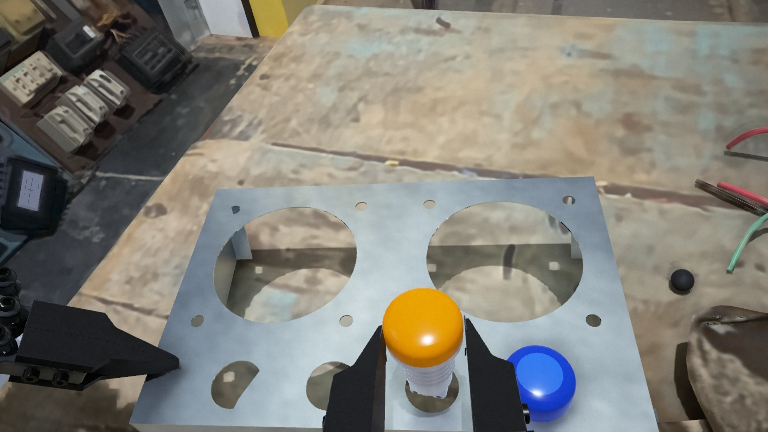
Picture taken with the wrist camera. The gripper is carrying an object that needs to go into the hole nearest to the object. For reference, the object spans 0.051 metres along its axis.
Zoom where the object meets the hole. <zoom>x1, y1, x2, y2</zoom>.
<zoom>360, 282, 510, 432</zoom>
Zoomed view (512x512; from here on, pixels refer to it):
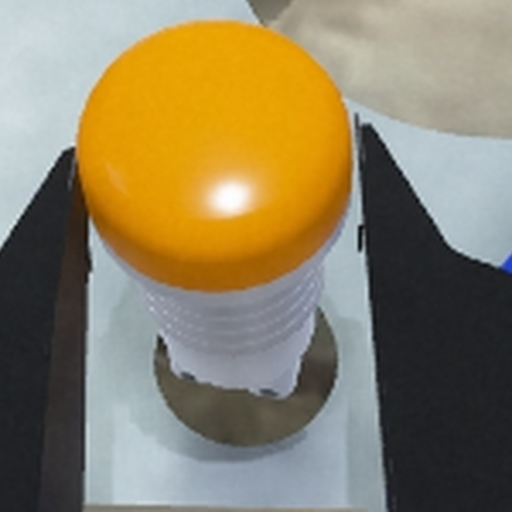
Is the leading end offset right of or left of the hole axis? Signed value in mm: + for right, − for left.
0
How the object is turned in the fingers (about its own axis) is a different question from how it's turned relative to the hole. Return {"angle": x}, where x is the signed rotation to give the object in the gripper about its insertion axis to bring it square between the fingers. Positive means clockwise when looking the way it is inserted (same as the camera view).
{"angle": -15}
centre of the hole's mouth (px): [245, 357]
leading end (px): [241, 348]
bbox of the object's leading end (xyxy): [172, 292, 309, 407]
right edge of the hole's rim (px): [337, 347]
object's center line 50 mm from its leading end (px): [209, 118]
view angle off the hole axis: 26 degrees
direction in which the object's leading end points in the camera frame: [0.12, 0.66, 0.74]
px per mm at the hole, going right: 8.6
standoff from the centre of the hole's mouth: 3 mm
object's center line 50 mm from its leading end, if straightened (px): [213, 114]
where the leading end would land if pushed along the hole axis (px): [242, 358]
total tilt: 1 degree
